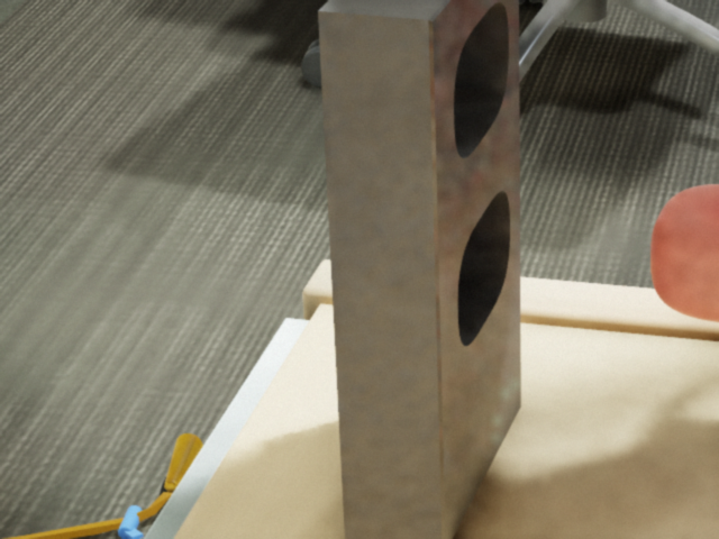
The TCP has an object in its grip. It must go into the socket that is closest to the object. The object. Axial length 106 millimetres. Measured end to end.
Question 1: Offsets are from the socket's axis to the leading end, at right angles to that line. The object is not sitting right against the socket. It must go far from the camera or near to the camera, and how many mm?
Far from the camera, by 6 mm.
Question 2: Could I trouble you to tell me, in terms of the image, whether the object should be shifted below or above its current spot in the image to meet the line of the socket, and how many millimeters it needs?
Below, 8 mm
